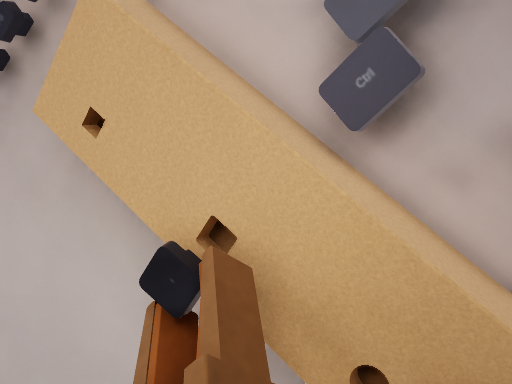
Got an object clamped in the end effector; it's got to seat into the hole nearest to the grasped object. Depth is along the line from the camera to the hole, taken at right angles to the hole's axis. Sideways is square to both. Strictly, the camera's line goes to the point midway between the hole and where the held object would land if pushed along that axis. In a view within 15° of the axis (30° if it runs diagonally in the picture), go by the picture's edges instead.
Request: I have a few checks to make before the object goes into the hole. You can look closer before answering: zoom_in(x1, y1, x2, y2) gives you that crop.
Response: zoom_in(110, 180, 250, 320)
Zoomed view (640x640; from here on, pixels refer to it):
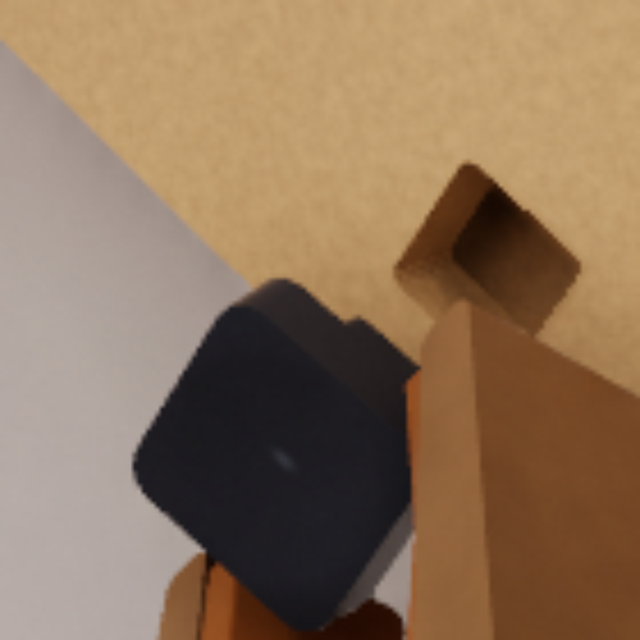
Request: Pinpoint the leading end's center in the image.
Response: (374, 406)
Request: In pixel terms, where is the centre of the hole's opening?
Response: (484, 270)
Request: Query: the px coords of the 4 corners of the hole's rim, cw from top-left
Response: (466, 155), (584, 265), (502, 386), (388, 276)
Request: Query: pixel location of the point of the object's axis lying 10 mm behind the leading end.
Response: (287, 460)
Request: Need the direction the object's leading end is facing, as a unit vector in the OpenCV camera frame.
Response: [0.39, -0.18, 0.90]
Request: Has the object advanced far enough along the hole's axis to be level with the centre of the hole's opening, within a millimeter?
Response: no
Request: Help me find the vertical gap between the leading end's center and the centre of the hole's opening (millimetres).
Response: 11.5
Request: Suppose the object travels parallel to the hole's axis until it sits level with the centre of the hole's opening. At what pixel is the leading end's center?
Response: (476, 359)
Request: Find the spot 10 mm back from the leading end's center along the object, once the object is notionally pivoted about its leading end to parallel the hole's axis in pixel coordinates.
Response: (274, 452)
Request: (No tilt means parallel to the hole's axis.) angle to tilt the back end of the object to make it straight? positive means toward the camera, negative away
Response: -4°
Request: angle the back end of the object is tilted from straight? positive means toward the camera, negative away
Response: +4°
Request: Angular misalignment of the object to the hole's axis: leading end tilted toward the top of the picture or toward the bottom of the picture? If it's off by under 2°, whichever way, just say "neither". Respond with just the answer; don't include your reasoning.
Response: up
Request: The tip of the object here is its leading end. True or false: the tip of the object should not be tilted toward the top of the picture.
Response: True
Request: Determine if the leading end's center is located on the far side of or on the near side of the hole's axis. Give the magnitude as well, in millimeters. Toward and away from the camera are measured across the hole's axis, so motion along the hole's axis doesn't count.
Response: 3.4 mm to the far side
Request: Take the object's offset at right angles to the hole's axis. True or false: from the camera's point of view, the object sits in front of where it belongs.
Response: False
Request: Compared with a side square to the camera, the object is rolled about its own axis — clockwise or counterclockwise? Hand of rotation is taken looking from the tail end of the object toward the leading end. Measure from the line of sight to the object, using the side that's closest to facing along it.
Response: counterclockwise
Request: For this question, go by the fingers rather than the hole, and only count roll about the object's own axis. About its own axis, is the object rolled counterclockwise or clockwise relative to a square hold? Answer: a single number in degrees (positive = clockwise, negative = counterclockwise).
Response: -11
